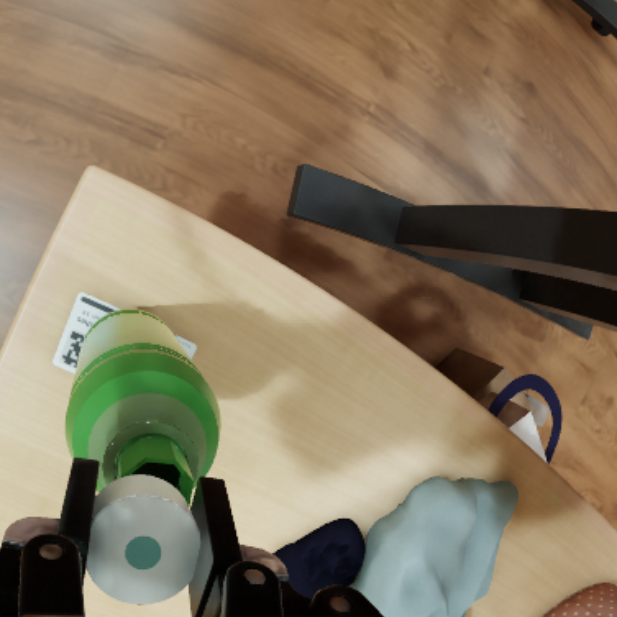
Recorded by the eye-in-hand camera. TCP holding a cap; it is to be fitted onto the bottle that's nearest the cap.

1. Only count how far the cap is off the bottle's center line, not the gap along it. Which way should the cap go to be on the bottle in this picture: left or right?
right

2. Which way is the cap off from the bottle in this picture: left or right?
left

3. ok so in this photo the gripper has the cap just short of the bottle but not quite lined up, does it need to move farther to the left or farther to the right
farther to the right

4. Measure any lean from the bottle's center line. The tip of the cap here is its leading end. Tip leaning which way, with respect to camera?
Away from the camera.

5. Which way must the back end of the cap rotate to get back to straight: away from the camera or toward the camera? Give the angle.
Away from the camera, 11°
